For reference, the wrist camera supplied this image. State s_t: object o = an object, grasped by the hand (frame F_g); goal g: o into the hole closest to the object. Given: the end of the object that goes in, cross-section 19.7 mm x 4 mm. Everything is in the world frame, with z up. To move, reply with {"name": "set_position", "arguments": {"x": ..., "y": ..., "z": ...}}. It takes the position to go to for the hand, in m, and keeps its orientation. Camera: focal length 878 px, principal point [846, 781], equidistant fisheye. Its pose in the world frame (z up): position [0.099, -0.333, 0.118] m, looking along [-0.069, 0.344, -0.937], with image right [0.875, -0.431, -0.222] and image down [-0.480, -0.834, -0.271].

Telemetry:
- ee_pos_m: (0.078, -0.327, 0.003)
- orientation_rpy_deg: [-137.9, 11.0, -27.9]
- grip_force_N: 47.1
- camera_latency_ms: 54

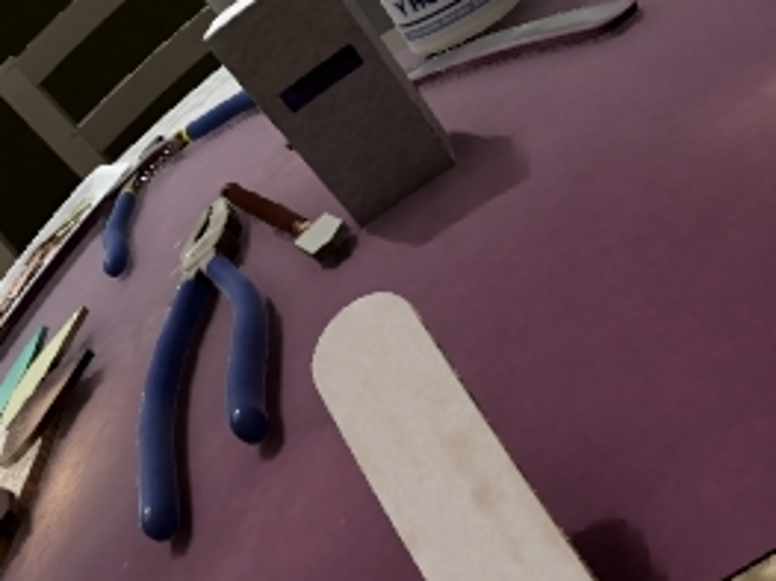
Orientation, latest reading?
[-137.9, 11.0, -27.9]

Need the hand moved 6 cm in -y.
{"name": "set_position", "arguments": {"x": 0.078, "y": -0.387, "z": 0.003}}

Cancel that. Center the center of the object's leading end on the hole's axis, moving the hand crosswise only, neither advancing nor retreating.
{"name": "set_position", "arguments": {"x": 0.074, "y": -0.327, "z": 0.006}}
